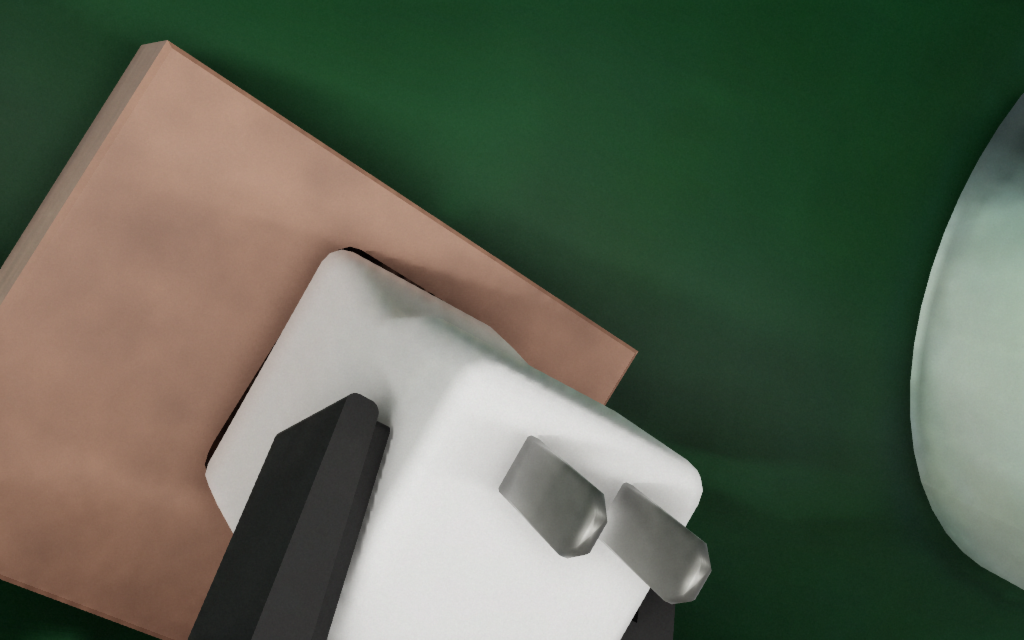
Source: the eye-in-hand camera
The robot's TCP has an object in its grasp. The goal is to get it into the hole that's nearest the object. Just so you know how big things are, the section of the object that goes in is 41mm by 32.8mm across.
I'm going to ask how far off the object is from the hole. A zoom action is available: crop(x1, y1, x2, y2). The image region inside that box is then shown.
crop(50, 50, 640, 640)
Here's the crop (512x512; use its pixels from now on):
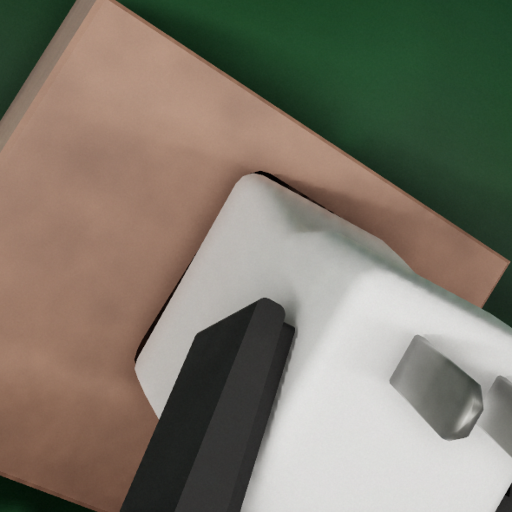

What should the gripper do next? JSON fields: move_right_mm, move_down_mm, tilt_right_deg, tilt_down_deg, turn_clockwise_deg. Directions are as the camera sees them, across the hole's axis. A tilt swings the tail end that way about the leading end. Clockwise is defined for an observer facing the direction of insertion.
{"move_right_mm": 1.3, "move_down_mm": 1.1, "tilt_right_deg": 1, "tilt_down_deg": -1, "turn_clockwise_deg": 3}

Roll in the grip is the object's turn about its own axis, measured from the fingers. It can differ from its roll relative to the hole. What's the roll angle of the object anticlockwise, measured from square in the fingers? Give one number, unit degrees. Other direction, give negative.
+2
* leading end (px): [264, 306]
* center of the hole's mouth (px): [268, 306]
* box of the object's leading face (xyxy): [127, 165, 391, 434]
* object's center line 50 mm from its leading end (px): [358, 425]
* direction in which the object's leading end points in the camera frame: [-0.38, -0.24, 0.90]
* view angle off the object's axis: 23°
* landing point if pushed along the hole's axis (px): [261, 301]
